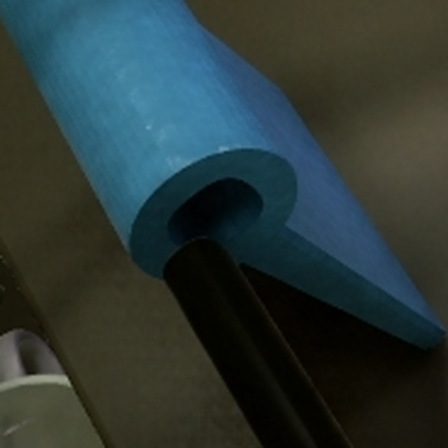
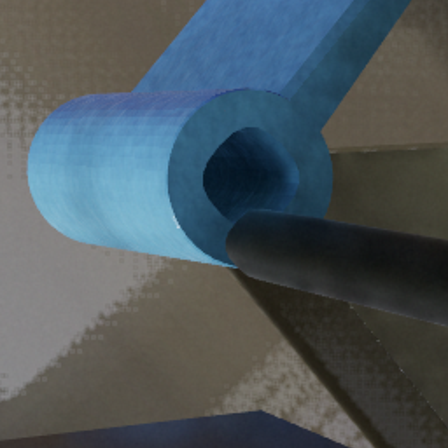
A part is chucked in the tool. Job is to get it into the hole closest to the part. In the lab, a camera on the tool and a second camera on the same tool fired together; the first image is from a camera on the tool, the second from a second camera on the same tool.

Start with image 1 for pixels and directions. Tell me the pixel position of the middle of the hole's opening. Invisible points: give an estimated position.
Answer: (215, 217)
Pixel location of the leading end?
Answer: (192, 258)
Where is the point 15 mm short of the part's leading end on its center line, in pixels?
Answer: (246, 346)
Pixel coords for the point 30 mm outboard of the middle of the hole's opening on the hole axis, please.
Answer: (324, 397)
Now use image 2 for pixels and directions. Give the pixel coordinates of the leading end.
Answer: (255, 242)
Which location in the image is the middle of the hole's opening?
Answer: (251, 178)
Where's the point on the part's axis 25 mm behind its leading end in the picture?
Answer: (326, 257)
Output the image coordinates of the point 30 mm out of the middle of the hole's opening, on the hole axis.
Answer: (351, 185)
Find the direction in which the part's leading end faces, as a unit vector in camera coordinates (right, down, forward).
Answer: [-0.39, -0.09, 0.92]
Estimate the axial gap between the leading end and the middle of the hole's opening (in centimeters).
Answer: 0.87
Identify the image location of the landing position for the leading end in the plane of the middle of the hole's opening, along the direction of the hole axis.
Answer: (228, 239)
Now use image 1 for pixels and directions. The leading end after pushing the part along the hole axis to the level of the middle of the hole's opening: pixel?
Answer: (163, 208)
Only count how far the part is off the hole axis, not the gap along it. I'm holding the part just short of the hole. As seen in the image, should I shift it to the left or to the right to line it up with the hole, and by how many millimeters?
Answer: To the right, 4.9 mm
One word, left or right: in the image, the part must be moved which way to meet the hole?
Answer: right
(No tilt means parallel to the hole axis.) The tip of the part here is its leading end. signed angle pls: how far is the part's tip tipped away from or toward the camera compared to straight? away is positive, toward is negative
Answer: +3°
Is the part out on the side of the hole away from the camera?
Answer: No
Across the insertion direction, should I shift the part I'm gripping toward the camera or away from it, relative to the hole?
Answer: I should shift it away from the camera.
